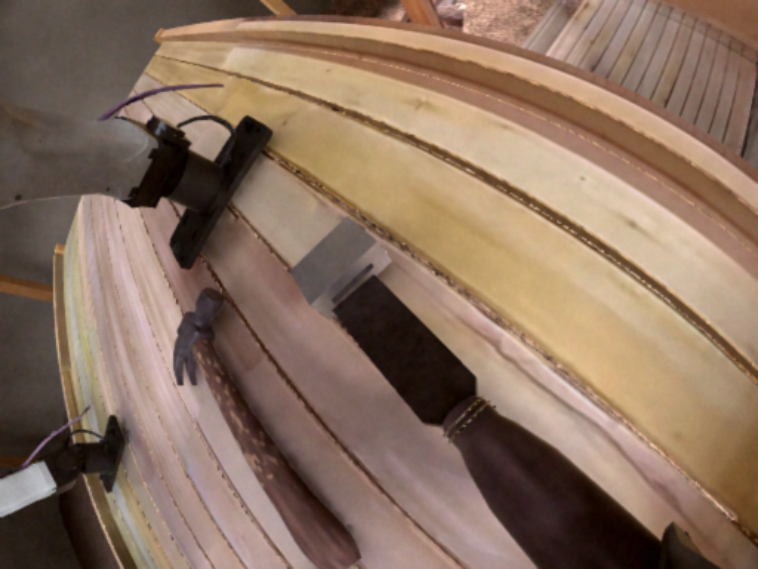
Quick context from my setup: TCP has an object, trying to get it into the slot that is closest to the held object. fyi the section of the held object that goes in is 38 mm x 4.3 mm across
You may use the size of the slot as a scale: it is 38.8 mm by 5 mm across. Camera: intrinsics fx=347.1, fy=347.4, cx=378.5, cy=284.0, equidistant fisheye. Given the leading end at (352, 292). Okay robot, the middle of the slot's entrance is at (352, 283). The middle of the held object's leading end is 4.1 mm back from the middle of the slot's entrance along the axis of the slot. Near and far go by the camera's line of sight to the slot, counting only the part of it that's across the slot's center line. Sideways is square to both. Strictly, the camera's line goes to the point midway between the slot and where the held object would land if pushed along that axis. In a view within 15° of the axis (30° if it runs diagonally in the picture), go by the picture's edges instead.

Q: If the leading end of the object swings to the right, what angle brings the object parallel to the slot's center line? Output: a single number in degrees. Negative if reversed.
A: 1

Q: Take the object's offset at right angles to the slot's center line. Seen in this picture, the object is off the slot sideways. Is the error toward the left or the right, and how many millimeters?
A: Toward the left, 3.4 mm

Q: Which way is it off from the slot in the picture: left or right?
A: Left
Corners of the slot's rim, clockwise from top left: (329, 301), (371, 262), (374, 266), (333, 305)
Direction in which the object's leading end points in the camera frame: [-0.49, -0.47, 0.73]
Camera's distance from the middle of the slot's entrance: 23.7 cm
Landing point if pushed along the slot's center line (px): (350, 289)
